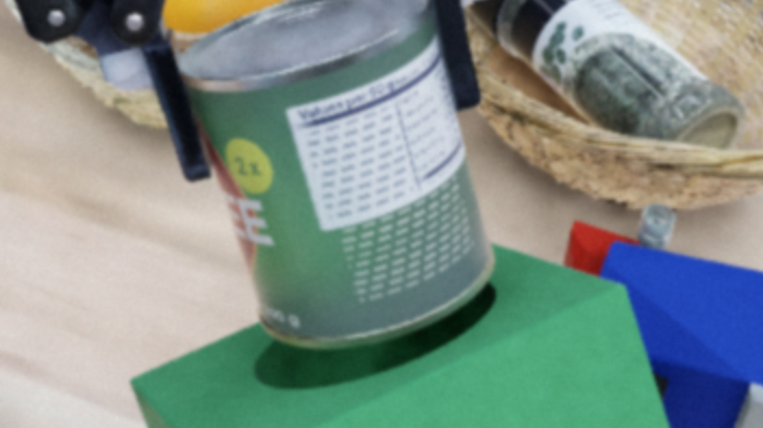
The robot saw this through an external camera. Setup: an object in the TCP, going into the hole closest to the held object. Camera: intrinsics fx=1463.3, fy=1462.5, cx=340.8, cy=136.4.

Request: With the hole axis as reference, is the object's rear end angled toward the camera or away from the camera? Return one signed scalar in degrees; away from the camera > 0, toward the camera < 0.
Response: -9
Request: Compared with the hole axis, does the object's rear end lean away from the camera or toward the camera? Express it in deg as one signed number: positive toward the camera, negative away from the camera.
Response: 9
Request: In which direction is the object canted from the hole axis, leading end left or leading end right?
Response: left
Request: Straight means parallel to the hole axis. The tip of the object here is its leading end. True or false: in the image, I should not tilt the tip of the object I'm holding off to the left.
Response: True
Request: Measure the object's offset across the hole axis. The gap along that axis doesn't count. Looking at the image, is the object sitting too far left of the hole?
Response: No
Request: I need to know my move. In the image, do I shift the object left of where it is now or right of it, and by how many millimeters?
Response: Left of it, 4.6 mm
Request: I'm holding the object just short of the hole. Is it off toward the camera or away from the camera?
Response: It's off away from the camera.
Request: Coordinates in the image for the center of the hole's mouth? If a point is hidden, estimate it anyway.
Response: (374, 329)
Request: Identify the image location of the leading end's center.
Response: (376, 285)
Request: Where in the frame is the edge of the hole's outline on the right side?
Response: (493, 287)
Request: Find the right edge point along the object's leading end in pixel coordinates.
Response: (492, 250)
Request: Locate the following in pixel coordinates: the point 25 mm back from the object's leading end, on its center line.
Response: (352, 204)
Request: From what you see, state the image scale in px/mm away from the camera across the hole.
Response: 1.1
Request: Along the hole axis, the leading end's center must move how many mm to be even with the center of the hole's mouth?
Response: 10.6 mm
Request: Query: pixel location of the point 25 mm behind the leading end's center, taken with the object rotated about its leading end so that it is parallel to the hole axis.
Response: (347, 201)
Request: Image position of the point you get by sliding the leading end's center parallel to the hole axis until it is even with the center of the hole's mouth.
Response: (388, 320)
